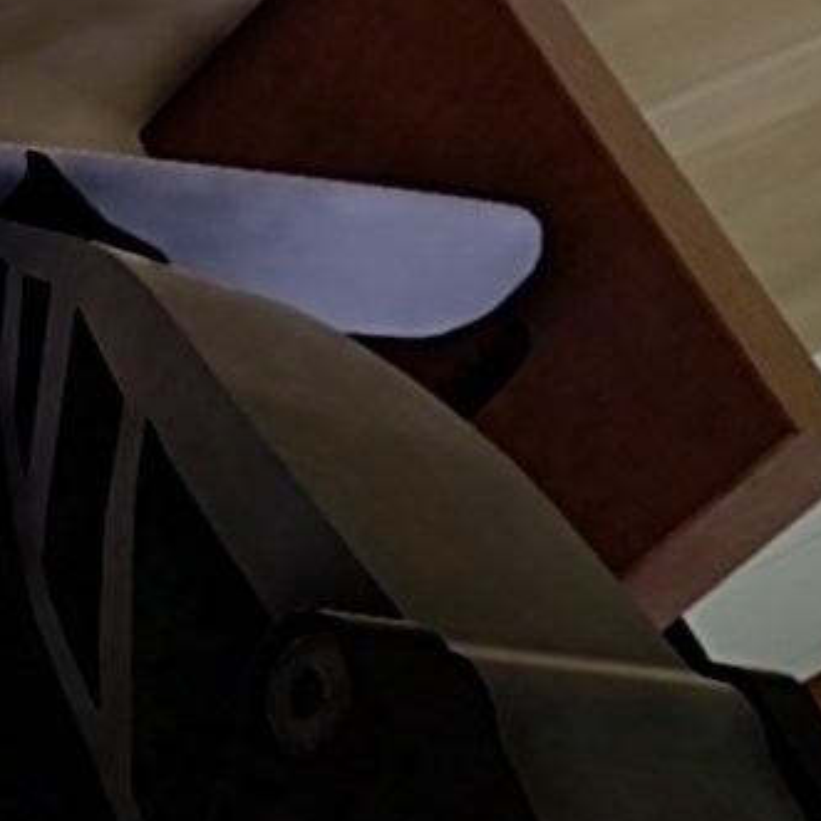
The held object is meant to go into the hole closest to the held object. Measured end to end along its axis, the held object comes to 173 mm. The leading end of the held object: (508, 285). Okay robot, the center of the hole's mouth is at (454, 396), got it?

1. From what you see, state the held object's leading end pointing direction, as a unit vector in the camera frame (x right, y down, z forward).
[0.48, 0.08, 0.87]
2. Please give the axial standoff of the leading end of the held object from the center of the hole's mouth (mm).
2.3
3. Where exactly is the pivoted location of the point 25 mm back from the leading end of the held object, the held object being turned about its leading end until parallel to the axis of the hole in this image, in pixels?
(363, 239)
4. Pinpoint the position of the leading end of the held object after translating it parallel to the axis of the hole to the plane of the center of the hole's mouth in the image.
(520, 288)
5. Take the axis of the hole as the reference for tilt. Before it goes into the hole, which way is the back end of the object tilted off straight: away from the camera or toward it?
The back end is tilted 4.3° toward the camera.
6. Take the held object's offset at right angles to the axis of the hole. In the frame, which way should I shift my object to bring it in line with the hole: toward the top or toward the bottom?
bottom
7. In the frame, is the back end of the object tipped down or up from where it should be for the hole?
down
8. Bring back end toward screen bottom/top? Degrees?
Toward screen top, 4.8°
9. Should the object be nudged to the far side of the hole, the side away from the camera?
Yes
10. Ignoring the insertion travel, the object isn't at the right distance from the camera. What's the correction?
Move it farther from the camera.
